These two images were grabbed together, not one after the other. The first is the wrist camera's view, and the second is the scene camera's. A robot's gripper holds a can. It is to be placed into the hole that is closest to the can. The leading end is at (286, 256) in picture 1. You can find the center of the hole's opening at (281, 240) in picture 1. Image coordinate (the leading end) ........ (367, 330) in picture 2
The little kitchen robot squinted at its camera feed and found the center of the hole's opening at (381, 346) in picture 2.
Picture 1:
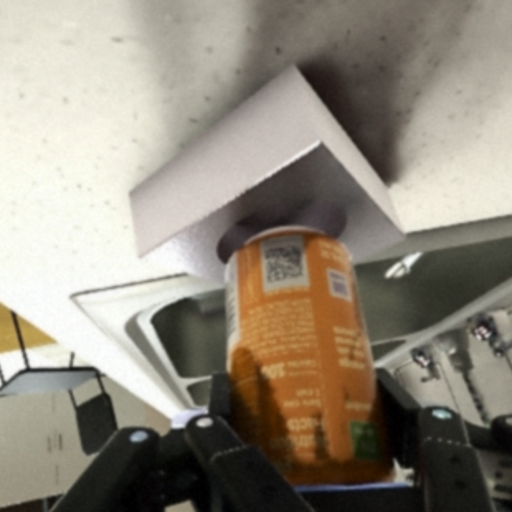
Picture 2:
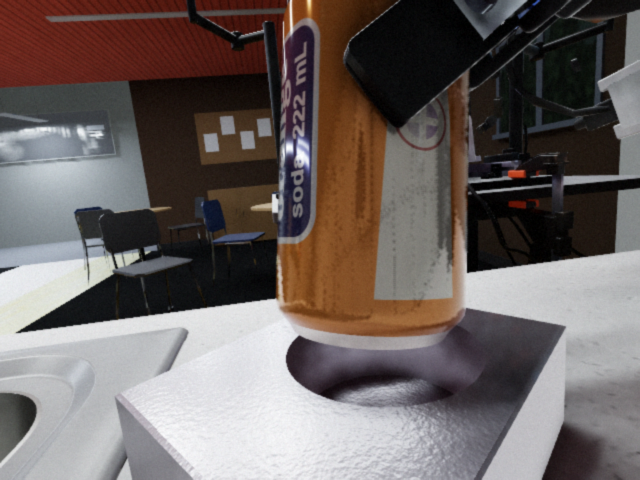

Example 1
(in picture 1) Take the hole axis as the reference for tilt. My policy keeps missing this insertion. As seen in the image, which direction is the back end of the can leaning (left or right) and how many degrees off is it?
Left, 8 degrees

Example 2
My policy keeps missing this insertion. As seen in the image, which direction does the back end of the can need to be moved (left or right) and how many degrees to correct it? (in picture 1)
Right, 8 degrees

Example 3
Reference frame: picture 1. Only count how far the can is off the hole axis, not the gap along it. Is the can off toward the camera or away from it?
away

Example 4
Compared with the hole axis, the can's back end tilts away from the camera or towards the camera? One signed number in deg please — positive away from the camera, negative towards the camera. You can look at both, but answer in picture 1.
-10

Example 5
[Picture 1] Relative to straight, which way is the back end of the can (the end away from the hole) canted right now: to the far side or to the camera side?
Camera side
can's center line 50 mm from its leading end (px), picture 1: (297, 358)
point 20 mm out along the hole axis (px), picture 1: (292, 278)
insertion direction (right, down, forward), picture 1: [-0.21, -0.91, 0.35]
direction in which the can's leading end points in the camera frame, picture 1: [-0.03, -0.87, 0.48]
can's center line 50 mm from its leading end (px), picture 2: (369, 170)
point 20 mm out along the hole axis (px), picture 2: (377, 286)
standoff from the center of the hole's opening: 6.8 mm
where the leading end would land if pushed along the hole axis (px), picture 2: (368, 350)
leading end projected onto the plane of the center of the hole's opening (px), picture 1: (282, 244)
